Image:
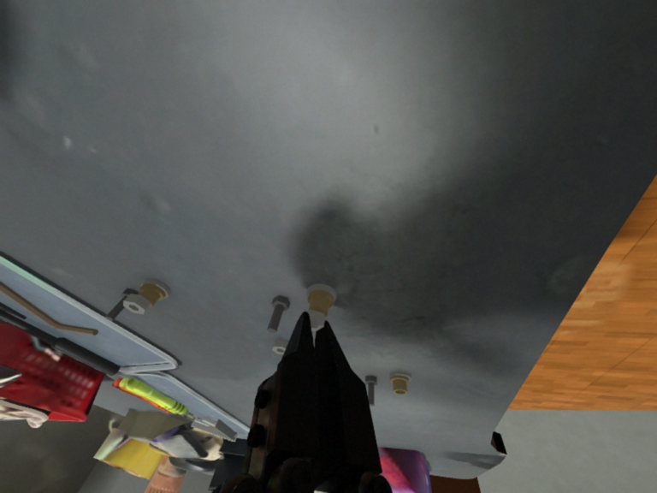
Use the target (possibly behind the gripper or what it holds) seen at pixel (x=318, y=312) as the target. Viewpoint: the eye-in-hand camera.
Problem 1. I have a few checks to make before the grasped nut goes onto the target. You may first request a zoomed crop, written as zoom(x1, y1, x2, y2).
zoom(260, 250, 360, 350)
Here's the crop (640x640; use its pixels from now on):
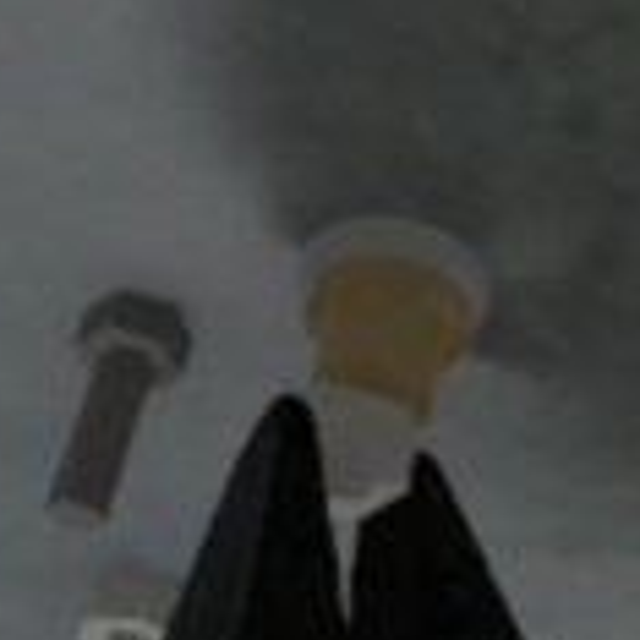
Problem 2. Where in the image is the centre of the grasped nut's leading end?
x=346, y=423
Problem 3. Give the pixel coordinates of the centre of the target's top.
x=371, y=400
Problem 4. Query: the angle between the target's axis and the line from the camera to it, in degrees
57
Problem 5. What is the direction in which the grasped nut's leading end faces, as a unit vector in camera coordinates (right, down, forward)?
[0.14, -0.72, 0.68]
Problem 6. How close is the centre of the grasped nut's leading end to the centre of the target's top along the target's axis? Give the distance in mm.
2.5 mm
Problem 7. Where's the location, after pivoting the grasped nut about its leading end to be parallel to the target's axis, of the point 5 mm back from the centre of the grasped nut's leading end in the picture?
x=334, y=481
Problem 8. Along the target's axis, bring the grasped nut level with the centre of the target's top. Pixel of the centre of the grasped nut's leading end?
x=352, y=396
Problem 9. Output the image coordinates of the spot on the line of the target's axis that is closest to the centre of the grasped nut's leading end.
x=365, y=428
